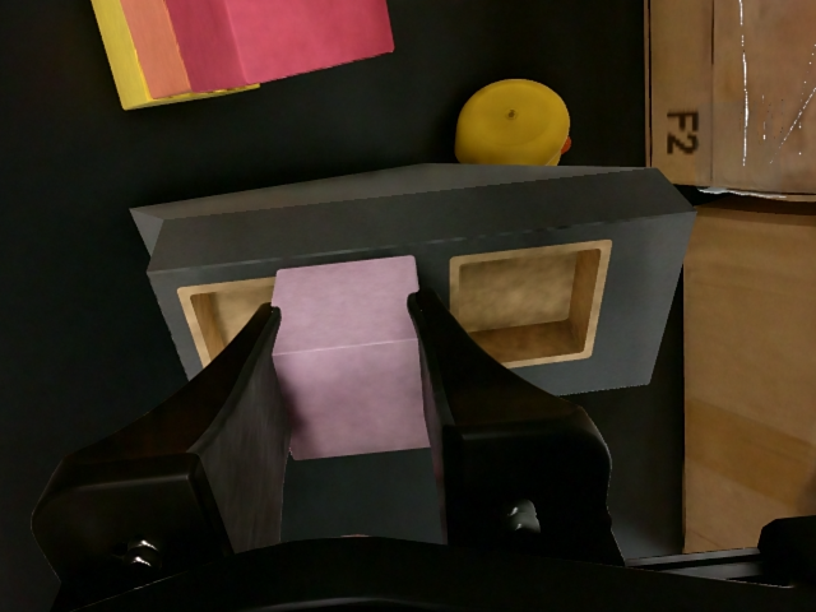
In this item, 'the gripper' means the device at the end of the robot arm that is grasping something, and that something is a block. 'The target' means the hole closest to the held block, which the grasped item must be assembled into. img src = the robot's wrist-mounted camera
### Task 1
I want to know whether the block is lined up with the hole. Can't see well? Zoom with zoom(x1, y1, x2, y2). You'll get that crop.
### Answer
zoom(80, 90, 550, 560)
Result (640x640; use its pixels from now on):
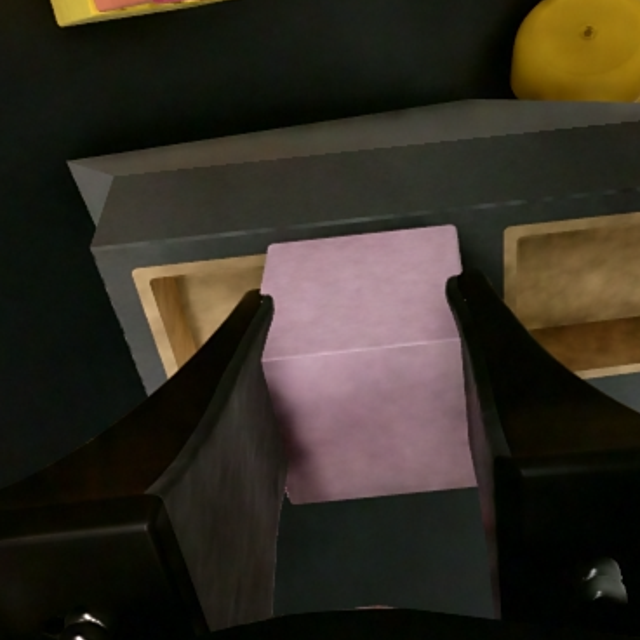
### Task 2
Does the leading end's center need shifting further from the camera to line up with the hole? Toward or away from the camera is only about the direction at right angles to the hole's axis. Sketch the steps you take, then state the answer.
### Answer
Leading end at [373, 306], hole at [268, 342]
Gap along the axis ≈ 2.1 mm
Pushed straight in, it lands at [373, 299]
Its miss has a component of 40.8 px nearer to the camera
Scale that way ≈ 3.79 px/mm
Offset = 40.8 / 3.79 = 10.8 mm
So: Yes
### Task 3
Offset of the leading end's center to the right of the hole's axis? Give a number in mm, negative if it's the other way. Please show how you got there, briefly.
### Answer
Leading end at [373, 306], hole at [268, 342]
Gap along the axis ≈ 2.1 mm
Pushed straight in, it lands at [373, 299]
Its miss has a component of 104.9 px to the right
Scale that way ≈ 5.04 px/mm
Offset = 104.9 / 5.04 = 20.8 mm
So: +20.8
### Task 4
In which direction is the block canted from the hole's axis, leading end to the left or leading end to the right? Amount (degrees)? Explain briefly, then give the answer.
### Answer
Leading end at [373, 306]
30 mm back along its center line: [373, 415]
If it were straight, that would be at [383, 419]
The difference has a component of 10.0 px to the left
At about 5.92 px/mm, that's 10.0 / 5.92 = 1.7 mm
Its rear end leans asin(1.7 / 30) = 3° that way, so its leading end points to the right
So: 3 deg right
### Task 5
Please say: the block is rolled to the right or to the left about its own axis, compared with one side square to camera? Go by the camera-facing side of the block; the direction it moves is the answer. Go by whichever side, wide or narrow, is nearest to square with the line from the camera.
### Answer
Left
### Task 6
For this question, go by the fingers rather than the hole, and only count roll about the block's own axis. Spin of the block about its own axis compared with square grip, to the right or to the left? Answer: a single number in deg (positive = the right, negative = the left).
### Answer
-1
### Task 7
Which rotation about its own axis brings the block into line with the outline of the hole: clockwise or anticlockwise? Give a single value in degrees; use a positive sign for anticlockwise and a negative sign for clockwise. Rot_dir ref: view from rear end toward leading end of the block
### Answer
-2
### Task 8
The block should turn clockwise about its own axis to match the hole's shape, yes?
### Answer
Yes
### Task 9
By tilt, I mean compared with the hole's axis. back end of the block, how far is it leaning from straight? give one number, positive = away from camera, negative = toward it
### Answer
-2°
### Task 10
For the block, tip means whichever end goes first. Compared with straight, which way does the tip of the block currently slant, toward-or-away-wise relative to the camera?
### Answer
Away from the camera
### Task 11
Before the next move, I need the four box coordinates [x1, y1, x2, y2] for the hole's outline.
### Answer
[146, 255, 374, 418]
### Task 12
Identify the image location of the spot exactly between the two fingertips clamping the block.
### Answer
[370, 328]
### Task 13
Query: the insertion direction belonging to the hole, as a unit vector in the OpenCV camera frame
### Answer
[-0.12, -0.63, 0.77]
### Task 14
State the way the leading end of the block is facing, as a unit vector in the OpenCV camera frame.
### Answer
[-0.07, -0.60, 0.80]
